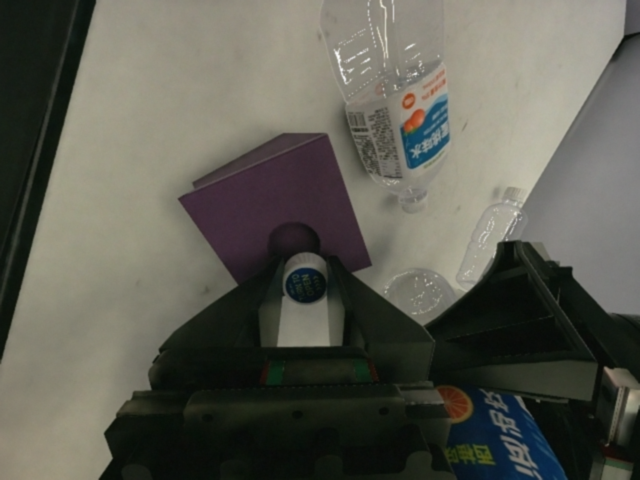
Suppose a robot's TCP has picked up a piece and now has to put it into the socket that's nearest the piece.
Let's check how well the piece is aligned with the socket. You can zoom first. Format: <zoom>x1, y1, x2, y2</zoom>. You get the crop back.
<zoom>220, 180, 370, 330</zoom>
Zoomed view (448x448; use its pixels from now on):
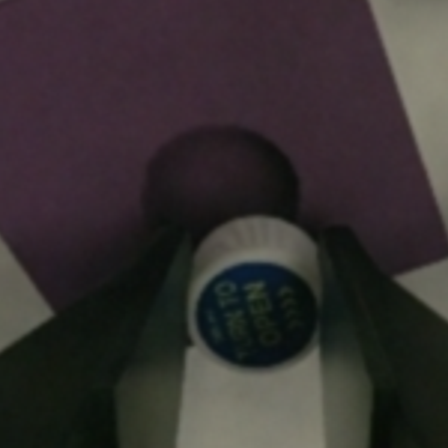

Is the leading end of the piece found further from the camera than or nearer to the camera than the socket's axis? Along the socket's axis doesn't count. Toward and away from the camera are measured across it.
Further

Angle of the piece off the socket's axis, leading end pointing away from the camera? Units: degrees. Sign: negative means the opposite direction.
6

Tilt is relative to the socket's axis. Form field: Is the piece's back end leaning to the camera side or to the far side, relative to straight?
The back end leans 6° to the camera side.

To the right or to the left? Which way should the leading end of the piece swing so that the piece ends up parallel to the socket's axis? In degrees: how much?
1° left
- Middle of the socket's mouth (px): [220, 198]
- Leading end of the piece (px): [258, 277]
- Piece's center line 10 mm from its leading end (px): [257, 301]
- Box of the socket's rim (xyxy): [140, 125, 299, 264]
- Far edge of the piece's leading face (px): [253, 335]
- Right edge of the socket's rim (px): [300, 203]
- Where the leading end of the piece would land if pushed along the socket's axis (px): [258, 267]
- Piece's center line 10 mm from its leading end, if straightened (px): [257, 305]
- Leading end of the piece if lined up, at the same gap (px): [219, 207]
